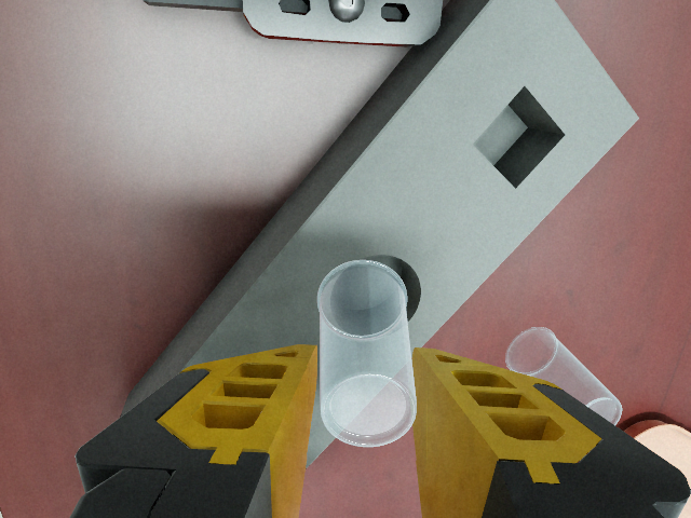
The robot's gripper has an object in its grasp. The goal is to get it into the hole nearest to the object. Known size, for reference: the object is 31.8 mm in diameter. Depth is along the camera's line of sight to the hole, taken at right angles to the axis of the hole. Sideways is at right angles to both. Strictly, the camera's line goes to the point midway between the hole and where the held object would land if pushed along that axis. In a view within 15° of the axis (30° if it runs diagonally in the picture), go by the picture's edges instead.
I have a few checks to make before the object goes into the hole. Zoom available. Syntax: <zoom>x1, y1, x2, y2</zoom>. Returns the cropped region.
<zoom>240, 190, 510, 460</zoom>
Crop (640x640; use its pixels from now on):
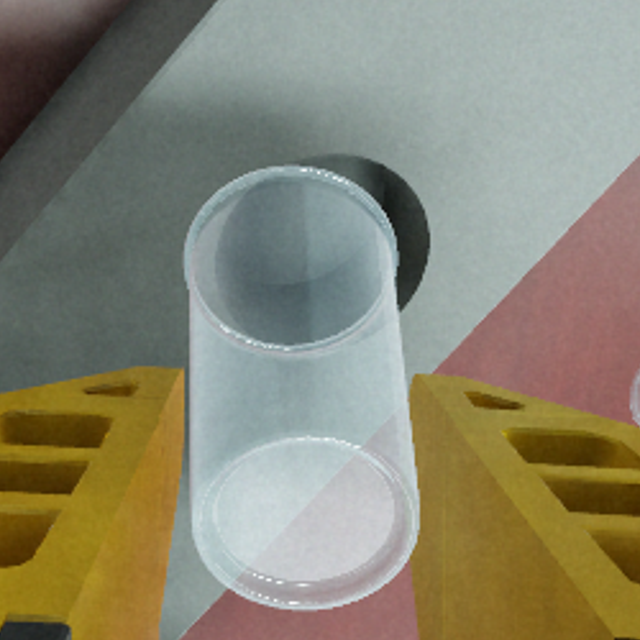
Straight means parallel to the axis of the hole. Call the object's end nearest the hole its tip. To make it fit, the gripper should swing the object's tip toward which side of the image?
Left
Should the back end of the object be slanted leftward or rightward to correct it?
It should be slanted rightward.
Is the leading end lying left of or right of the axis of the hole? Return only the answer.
left
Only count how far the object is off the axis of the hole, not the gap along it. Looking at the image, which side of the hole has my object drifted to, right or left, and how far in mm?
Left, 4.9 mm
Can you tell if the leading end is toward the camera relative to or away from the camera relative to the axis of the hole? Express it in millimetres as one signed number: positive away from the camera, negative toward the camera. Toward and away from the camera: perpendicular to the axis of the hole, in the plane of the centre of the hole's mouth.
-7.6
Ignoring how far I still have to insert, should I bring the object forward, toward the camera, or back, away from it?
I should bring it back.
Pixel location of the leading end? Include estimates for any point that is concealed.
(290, 261)
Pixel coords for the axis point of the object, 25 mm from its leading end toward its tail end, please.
(295, 357)
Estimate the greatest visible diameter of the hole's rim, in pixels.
222 px
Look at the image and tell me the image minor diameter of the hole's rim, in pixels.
190 px
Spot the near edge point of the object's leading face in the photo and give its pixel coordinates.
(244, 173)
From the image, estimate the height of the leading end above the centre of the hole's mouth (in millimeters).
8.8 mm
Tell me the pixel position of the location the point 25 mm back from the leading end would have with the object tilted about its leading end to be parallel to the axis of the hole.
(334, 349)
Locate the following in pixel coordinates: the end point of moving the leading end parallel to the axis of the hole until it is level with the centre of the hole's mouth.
(277, 235)
